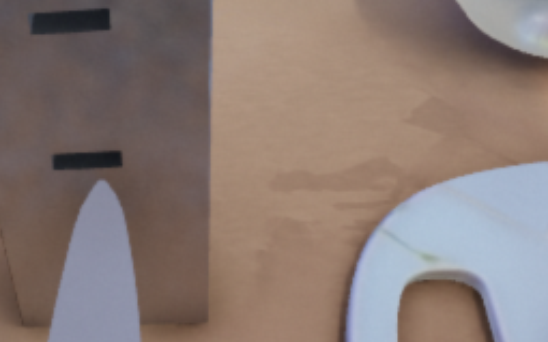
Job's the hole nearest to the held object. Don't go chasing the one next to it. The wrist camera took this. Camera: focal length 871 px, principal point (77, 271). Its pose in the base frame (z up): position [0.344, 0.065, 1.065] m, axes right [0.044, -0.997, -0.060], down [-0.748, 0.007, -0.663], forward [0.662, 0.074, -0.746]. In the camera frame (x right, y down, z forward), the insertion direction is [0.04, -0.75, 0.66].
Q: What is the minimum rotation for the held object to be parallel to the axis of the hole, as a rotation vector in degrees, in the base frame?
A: [0, 3, 0]
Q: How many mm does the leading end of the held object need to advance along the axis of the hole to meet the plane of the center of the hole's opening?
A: 13.6 mm
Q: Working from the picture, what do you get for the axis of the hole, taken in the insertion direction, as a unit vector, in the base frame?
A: [1.00, 0.00, 0.00]
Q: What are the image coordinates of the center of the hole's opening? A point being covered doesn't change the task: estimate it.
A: (86, 160)
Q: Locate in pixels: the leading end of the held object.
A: (102, 180)
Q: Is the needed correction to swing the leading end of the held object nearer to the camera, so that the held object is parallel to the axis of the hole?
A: no
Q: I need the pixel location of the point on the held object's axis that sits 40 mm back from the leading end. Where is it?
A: (97, 312)
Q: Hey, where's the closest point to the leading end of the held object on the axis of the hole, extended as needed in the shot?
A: (84, 196)
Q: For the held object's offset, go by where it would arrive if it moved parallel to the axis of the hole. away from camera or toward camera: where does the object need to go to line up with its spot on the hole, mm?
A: away from camera, 5.7 mm
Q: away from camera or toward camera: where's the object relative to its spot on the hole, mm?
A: toward camera, 5.7 mm
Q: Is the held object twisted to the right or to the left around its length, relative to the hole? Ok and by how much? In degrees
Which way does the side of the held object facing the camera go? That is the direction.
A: right, 11°
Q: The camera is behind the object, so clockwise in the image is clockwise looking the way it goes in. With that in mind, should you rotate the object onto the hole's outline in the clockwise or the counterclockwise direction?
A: Rotate it in the counterclockwise direction.
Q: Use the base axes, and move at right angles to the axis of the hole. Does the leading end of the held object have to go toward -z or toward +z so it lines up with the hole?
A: -z
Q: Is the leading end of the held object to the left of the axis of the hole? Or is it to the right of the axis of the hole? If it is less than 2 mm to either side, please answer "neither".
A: right
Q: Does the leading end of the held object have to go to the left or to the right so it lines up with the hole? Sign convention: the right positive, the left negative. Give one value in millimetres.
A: -4.2
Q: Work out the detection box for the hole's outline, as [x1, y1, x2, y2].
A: [50, 150, 122, 170]
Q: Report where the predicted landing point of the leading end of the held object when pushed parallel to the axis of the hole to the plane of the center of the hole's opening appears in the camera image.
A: (103, 144)
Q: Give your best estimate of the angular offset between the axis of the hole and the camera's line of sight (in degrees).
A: 41°
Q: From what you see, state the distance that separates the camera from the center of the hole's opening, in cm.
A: 23.2 cm
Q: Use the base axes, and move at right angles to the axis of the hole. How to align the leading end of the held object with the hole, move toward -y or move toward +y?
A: +y
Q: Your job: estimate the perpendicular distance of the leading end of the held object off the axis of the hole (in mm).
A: 7.1 mm
